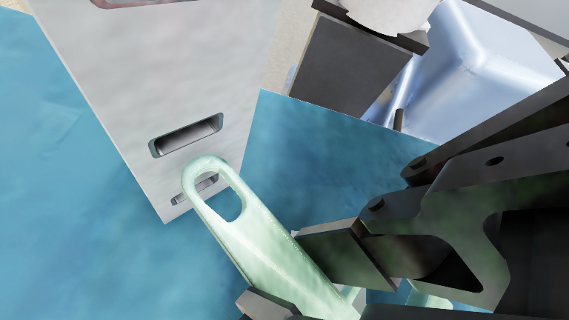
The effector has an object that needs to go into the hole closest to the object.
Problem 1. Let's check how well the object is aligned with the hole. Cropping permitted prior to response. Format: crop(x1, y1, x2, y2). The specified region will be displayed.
crop(90, 20, 390, 320)
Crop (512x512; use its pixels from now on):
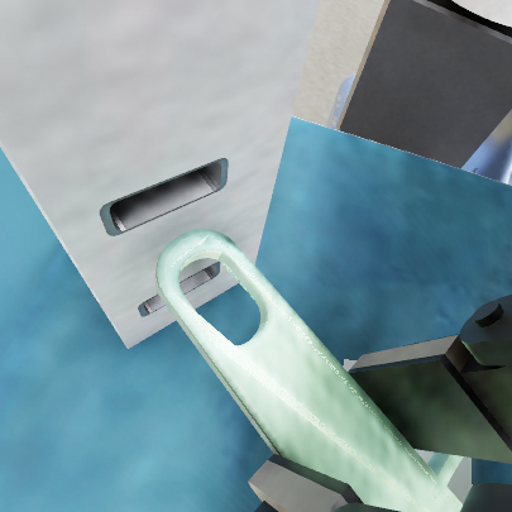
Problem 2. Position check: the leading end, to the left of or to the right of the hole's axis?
Left
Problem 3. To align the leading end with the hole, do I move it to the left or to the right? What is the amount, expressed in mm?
Right, 3.9 mm
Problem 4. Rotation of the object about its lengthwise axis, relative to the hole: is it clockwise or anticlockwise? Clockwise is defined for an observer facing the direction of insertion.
Clockwise
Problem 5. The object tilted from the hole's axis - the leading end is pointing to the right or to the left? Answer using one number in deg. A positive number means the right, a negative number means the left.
-1.1
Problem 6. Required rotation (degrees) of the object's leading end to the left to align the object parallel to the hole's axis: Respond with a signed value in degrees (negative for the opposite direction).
-1.1
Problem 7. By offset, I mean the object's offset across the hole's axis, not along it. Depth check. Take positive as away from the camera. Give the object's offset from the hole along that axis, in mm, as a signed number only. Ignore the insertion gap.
+10.1
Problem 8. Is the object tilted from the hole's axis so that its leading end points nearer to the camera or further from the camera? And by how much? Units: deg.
Nearer, 14.1°
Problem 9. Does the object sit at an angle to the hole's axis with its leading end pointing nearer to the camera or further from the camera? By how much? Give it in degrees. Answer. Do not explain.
Nearer, 14.1°
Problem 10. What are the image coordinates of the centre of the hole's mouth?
[170, 196]
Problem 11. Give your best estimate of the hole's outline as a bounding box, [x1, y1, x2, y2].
[107, 159, 222, 233]
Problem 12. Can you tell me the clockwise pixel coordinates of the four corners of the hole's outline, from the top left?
[107, 205], [222, 159], [220, 188], [117, 233]
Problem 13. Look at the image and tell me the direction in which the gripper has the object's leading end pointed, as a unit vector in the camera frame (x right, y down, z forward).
[-0.60, -0.80, 0.00]
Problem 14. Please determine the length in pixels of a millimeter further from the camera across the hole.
2.9
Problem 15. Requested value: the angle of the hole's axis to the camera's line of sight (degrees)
57.8°
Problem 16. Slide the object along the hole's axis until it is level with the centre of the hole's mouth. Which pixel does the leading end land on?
[169, 227]
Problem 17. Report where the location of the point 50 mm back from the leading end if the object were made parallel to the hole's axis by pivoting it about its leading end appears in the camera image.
[321, 440]
